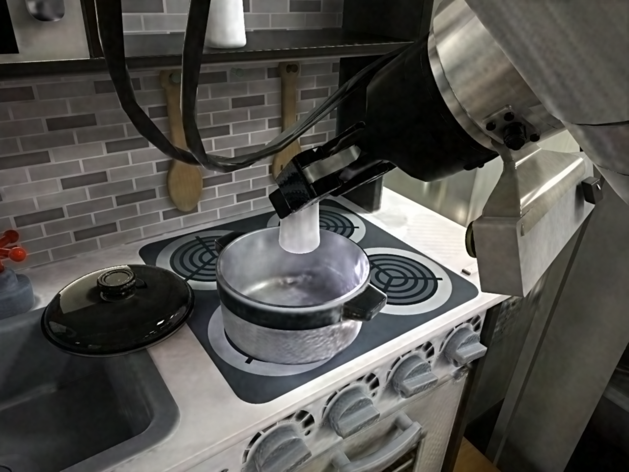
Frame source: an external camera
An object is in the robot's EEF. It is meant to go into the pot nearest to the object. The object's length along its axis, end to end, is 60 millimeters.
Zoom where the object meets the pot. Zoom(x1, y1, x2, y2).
zoom(190, 110, 480, 400)
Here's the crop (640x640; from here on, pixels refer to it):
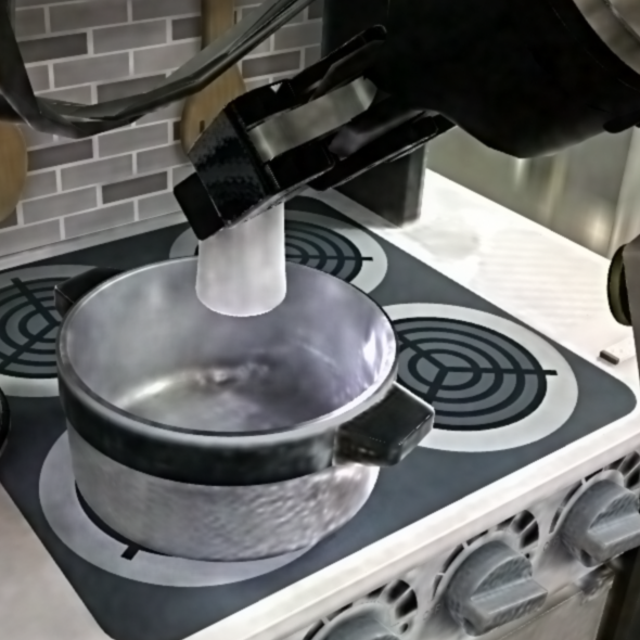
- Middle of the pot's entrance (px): x=228, y=331
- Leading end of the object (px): x=241, y=296
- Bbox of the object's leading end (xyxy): [198, 275, 284, 318]
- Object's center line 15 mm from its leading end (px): x=241, y=261
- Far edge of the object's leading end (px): x=241, y=275
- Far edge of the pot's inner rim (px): x=231, y=256
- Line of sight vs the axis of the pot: 57.7°
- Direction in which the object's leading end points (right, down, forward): [-0.03, 0.87, 0.49]
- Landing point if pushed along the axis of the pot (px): x=240, y=299
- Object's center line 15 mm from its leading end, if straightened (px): x=241, y=261
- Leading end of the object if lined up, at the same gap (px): x=228, y=328
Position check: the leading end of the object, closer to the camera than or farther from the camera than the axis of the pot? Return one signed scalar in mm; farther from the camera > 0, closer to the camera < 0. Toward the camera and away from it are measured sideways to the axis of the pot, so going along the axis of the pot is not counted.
24
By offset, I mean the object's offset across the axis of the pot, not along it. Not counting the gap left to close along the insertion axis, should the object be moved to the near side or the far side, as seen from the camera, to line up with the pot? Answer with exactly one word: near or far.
near
